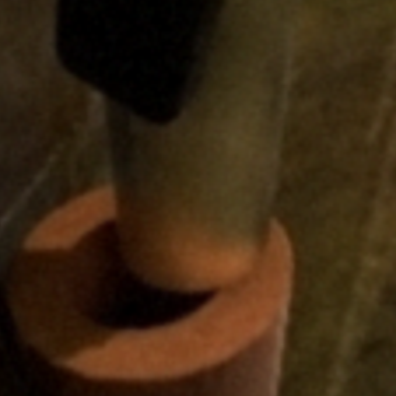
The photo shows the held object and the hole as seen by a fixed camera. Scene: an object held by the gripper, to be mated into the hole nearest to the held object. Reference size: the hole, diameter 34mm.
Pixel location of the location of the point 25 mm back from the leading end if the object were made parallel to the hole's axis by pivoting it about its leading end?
(189, 133)
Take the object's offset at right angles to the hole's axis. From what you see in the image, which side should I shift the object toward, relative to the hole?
The left
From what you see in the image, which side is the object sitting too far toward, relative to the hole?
The right
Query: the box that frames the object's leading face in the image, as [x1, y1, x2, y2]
[120, 193, 268, 294]
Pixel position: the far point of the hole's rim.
(138, 211)
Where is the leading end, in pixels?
(192, 241)
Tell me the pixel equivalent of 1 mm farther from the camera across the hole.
3.5
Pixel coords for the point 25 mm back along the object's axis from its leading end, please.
(193, 133)
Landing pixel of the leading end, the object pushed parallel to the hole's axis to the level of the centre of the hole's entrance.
(192, 246)
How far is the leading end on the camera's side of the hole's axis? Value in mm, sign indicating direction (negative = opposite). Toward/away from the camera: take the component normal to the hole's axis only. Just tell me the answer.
-4.0
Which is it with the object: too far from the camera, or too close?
Too far from the camera, 4.0 mm.
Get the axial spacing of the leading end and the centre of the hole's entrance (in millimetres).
1.4 mm
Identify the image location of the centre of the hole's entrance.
(141, 266)
